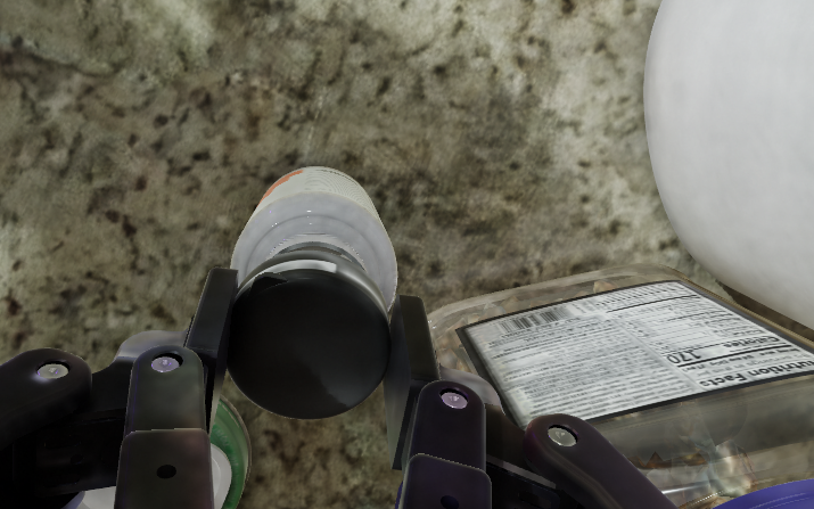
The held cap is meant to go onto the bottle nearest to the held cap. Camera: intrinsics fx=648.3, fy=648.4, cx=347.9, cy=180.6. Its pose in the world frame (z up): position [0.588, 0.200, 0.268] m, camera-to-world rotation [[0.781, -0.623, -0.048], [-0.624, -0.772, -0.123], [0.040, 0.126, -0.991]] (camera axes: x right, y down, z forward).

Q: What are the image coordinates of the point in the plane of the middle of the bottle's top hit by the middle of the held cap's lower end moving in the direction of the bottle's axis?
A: [310, 313]
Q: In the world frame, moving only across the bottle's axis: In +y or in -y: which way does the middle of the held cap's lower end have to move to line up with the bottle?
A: +y
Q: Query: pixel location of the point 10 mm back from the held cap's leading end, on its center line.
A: [307, 342]
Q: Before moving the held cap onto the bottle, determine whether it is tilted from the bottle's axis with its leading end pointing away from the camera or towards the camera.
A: towards
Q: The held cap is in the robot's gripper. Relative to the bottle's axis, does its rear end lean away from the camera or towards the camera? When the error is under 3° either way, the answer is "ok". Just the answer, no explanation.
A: away
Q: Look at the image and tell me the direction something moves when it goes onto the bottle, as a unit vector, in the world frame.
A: [0.00, 0.00, -1.00]
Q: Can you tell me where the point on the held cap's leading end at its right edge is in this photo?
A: [388, 325]
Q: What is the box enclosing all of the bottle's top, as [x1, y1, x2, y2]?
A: [252, 241, 373, 358]
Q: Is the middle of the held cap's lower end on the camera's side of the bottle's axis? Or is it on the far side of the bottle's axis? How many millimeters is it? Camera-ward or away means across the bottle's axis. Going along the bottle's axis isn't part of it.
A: far side, 3.5 mm
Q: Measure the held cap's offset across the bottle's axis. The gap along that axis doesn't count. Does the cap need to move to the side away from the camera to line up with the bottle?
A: No
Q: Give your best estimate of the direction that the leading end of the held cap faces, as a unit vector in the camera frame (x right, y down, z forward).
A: [0.00, -0.33, 0.94]
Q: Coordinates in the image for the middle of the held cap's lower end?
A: [309, 320]
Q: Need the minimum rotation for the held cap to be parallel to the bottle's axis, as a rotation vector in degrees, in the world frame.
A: [-8, 9, 0]
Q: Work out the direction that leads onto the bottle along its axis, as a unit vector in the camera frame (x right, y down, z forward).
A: [-0.04, -0.13, 0.99]
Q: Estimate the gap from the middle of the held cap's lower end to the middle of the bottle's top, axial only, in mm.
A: 5.3 mm
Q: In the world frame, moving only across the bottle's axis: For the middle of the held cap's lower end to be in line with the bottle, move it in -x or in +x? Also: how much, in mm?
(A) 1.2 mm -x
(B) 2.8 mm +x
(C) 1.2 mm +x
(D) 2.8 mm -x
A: B
